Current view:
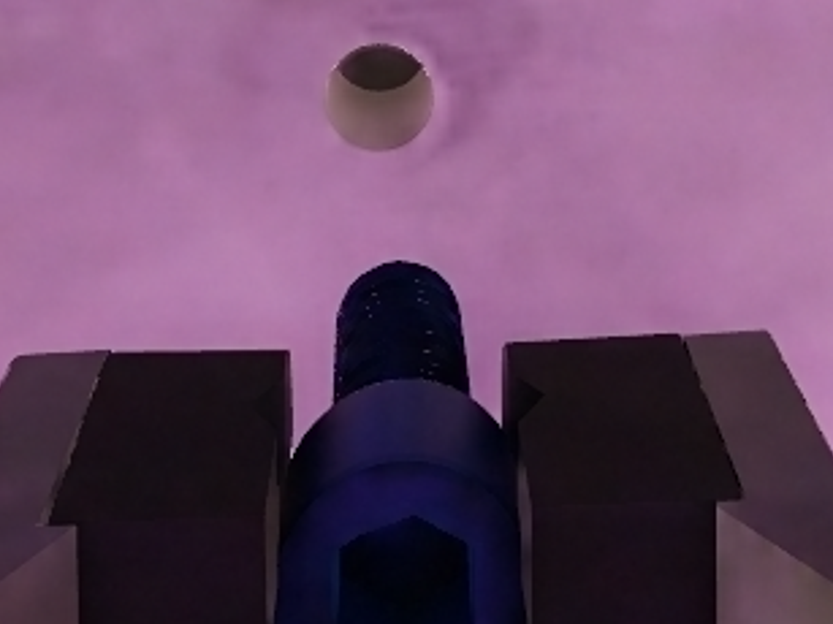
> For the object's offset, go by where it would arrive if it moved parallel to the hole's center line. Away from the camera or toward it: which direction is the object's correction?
Toward the camera.

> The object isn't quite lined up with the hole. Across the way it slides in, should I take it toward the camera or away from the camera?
toward

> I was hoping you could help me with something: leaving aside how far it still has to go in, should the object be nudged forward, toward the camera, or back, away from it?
forward

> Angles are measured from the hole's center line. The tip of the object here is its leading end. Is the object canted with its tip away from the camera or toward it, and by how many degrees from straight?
Tip away from the camera, 2°

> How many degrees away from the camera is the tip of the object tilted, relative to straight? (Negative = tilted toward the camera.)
2°

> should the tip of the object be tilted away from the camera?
no

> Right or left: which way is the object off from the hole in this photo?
It's off to the right.

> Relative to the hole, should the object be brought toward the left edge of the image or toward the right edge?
It should be brought toward the left edge.
